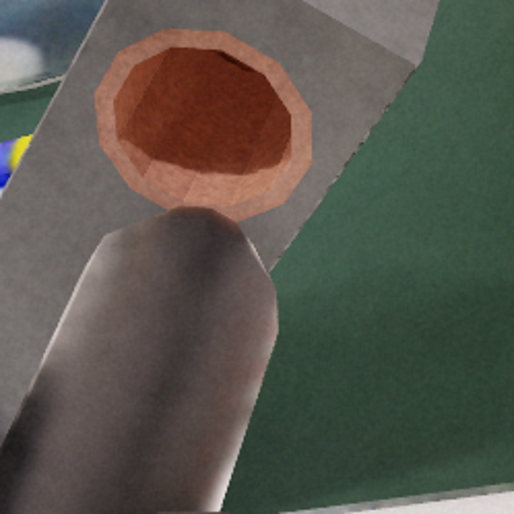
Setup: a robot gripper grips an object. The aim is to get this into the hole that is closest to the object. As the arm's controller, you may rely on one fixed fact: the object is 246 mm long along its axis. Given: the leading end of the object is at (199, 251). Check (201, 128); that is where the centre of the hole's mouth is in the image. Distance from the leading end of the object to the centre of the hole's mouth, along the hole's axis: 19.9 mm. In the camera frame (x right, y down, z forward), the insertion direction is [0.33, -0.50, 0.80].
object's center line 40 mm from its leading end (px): (109, 481)
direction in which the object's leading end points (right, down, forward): [0.31, -0.53, 0.79]
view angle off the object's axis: 39.4°
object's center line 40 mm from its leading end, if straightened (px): (102, 472)
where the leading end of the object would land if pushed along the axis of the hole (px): (236, 166)
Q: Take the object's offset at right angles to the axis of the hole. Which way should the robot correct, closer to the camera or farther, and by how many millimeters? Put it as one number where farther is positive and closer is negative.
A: -3 mm
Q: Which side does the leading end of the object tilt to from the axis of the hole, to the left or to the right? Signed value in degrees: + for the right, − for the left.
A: -1.5
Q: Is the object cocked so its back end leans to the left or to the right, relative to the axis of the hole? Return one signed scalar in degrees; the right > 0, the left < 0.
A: 1.5
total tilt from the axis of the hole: 1.8°
